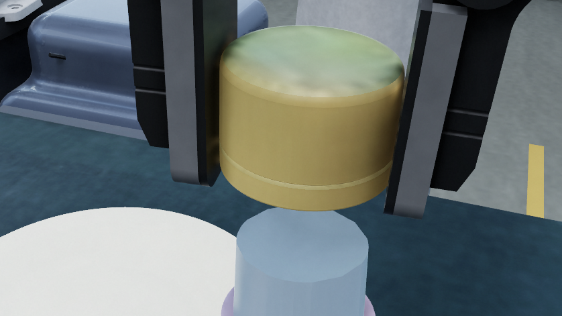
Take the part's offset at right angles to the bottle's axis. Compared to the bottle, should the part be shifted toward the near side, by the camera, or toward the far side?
Toward the far side, 2.1 mm.

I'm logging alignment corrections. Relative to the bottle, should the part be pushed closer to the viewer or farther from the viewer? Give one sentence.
It should be pushed farther from the viewer.

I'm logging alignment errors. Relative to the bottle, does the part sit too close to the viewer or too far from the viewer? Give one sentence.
It sits too close to the viewer.
